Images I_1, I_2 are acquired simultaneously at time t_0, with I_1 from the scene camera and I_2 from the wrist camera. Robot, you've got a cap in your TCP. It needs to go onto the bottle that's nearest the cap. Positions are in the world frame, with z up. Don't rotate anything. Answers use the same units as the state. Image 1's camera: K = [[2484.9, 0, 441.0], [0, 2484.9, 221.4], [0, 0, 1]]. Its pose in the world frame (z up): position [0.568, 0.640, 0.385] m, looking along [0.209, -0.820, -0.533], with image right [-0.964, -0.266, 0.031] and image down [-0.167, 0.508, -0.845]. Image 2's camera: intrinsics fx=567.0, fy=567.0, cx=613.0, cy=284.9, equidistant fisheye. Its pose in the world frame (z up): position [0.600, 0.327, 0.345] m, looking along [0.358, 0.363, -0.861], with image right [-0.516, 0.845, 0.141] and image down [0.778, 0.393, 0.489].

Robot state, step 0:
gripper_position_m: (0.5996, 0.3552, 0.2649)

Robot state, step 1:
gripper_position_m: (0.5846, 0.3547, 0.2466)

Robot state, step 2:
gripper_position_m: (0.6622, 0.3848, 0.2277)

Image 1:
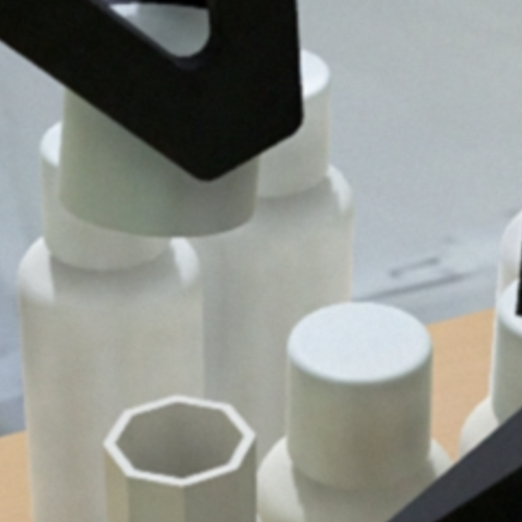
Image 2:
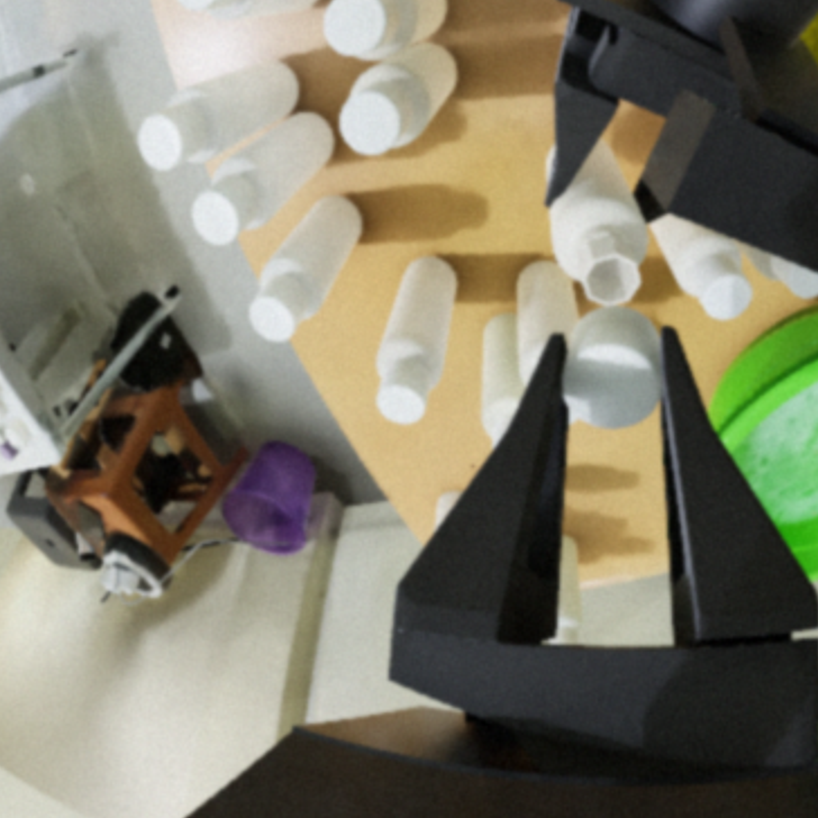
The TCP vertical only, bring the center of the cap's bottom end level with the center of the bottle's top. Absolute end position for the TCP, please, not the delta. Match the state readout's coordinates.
(0.6622, 0.3848, 0.1930)
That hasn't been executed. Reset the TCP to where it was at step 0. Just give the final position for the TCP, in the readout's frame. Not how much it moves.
(0.5996, 0.3552, 0.2649)
